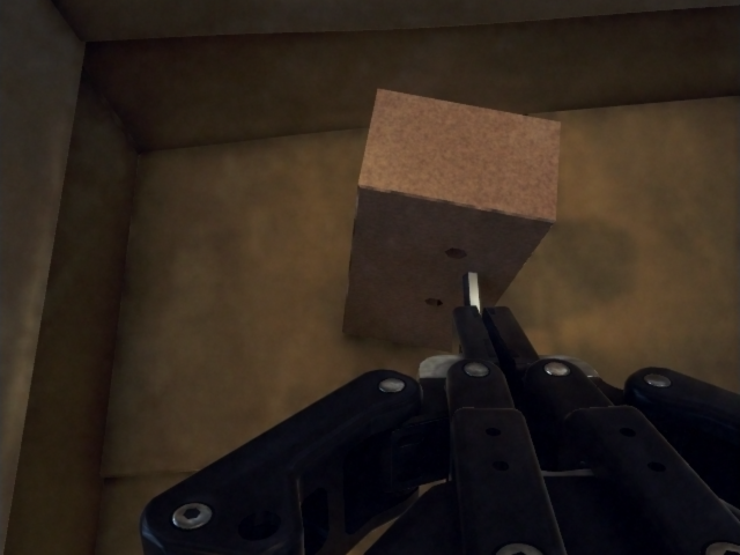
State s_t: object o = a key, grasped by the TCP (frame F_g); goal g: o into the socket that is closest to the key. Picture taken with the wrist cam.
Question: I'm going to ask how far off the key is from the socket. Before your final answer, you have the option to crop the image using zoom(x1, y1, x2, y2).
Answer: zoom(400, 200, 520, 320)
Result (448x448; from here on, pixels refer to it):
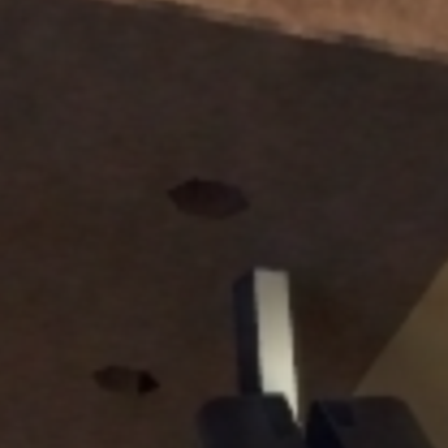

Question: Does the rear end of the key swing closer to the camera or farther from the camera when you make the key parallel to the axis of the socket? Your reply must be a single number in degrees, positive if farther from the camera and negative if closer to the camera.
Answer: 12

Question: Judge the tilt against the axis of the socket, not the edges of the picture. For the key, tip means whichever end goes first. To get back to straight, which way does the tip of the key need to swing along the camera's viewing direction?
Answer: Toward the camera

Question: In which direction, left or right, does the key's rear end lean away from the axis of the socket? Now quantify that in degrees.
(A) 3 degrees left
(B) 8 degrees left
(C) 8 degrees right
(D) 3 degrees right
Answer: C

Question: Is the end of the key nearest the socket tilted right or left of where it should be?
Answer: left

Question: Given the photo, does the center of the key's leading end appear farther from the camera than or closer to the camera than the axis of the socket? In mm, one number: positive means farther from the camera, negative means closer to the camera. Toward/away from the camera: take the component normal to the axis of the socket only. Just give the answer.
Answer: 9.5

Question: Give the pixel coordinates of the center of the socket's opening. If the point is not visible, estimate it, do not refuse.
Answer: (208, 199)

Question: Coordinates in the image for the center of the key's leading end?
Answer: (264, 284)

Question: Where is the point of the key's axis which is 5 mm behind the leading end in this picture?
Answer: (267, 332)

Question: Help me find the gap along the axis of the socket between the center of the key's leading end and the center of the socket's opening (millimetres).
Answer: 2.5 mm

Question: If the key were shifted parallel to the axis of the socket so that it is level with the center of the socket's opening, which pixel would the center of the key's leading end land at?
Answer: (267, 257)
